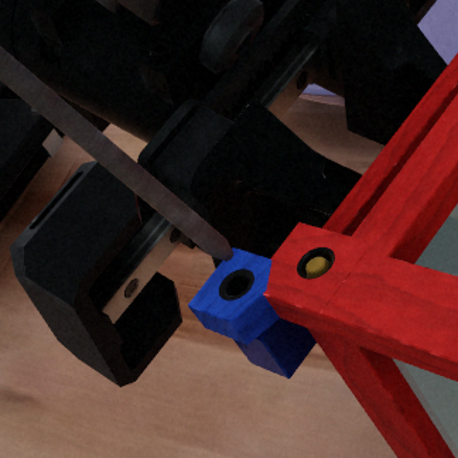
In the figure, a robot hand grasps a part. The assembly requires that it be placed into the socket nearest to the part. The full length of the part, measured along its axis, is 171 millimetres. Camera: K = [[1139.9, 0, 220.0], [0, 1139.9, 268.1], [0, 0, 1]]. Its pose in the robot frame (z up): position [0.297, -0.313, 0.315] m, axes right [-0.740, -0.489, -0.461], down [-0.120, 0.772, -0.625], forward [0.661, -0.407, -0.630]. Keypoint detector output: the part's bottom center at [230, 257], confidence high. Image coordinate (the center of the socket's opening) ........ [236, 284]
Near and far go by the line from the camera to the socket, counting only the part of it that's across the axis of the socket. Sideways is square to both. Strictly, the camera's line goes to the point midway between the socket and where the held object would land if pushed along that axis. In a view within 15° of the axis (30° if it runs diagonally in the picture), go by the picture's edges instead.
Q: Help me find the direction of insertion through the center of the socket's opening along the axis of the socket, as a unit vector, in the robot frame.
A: [0.00, 0.00, -1.00]
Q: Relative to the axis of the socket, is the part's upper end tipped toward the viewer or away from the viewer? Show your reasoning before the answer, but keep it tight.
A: If it were straight, the part would be seen about 51° from end-on
It's seen about 59° from end-on
Its upper end leans 59 - 51 = 8° away from the viewer, so its bottom points toward the viewer
Answer: away
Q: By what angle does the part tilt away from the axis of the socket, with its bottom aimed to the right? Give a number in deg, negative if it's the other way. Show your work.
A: Bottom at [230, 257]
50 mm back along its center line: [42, 98]
If it were straight, that would be at [96, 71]
The difference has a component of 59.8 px to the left
At about 5.79 px/mm, that's 59.8 / 5.79 = 10.3 mm
Its upper end leans asin(10.3 / 50) = 12° that way, so its bottom points to the right
Answer: +12
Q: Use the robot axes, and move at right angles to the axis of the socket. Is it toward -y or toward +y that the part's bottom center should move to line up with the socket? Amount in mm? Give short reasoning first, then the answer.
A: Move to the right ≈ -2.2 mm, along [-0.53, -0.85, 0.00]
Move away from the viewer ≈ -2.2 mm, along [0.85, -0.53, 0.00]
y: -2.2 × -0.85 + -2.2 × -0.53 = 3.0 mm
Answer: +y, 3.0 mm
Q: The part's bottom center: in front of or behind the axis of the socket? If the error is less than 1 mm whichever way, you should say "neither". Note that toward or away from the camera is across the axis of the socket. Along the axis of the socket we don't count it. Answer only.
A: behind
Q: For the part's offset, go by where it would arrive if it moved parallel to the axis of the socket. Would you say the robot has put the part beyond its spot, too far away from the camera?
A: Yes
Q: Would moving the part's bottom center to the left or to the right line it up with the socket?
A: left
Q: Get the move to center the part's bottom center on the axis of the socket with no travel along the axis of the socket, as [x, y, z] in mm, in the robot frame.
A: [-0.6, 3.0, 0.0]
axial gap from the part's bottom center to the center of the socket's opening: 4.8 mm
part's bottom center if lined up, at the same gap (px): [225, 269]
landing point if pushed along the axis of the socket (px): [241, 272]
